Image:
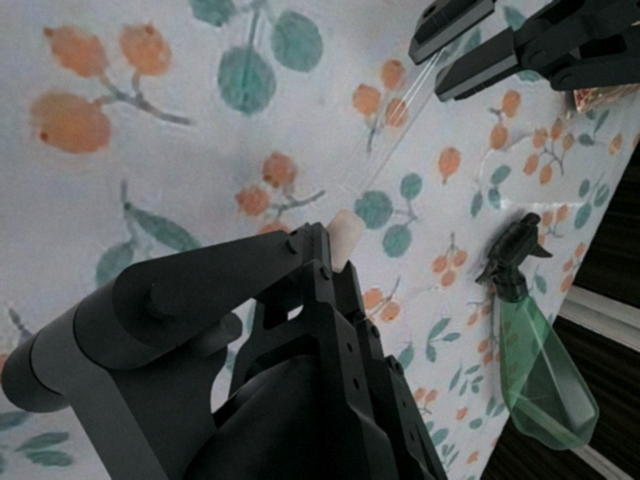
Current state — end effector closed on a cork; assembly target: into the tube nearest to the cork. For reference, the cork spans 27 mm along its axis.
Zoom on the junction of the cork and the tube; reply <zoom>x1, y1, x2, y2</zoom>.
<zoom>310, 150, 450, 290</zoom>
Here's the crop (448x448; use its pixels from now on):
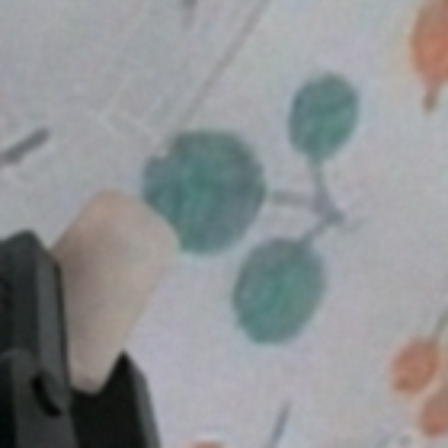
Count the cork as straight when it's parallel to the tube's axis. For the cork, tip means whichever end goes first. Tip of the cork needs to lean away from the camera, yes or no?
No
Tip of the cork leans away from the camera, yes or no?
Yes
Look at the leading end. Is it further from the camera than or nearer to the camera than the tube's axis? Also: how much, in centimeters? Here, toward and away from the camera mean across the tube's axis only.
Hard to tell from this view: somewhere between 1.60 cm nearer and 0.40 cm nearer. I'd look again from closer, or from another side.
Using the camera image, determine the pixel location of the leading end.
[137, 220]
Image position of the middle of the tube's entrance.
[117, 125]
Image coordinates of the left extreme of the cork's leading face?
[95, 191]
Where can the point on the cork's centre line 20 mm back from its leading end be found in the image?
[69, 320]
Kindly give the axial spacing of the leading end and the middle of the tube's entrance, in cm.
1.27 cm
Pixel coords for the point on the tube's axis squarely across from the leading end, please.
[76, 187]
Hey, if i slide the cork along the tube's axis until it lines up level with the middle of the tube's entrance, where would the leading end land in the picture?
[181, 154]
